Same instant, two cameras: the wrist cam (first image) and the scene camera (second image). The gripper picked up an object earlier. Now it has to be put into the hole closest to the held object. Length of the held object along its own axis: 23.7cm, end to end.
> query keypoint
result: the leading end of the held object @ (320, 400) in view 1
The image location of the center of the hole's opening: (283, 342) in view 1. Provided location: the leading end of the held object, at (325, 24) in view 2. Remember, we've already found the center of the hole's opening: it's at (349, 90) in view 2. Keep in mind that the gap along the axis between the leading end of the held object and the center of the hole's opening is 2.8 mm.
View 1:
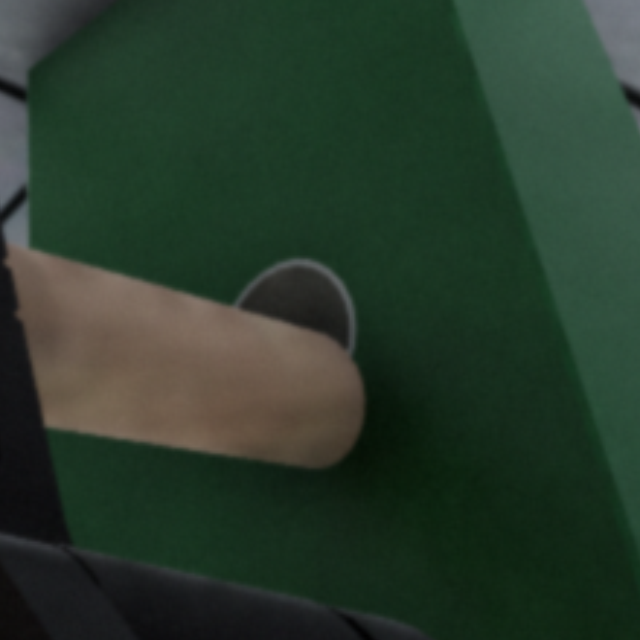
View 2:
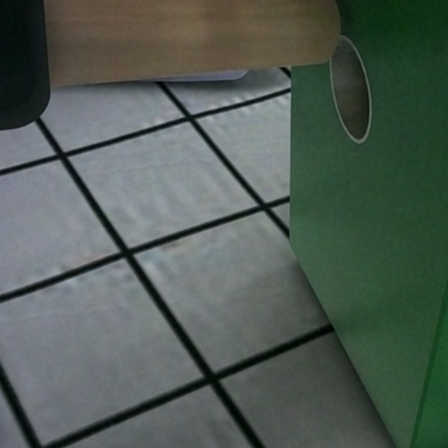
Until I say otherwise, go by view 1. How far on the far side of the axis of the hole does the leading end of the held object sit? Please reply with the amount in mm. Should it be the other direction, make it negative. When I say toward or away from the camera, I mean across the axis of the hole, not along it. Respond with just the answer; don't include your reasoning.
-10.9
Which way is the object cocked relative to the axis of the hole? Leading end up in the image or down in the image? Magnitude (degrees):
12° up
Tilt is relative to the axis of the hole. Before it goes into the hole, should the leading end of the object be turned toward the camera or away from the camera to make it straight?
toward
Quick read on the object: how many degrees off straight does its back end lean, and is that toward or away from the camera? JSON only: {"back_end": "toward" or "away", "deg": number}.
{"back_end": "toward", "deg": 5}
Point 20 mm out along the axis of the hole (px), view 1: (137, 259)
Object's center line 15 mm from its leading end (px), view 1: (199, 372)
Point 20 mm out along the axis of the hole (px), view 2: (238, 112)
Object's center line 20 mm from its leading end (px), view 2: (213, 28)
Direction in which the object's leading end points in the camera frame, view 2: [0.80, -0.21, 0.56]
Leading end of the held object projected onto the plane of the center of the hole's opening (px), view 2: (340, 22)
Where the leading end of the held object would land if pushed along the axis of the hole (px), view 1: (341, 412)
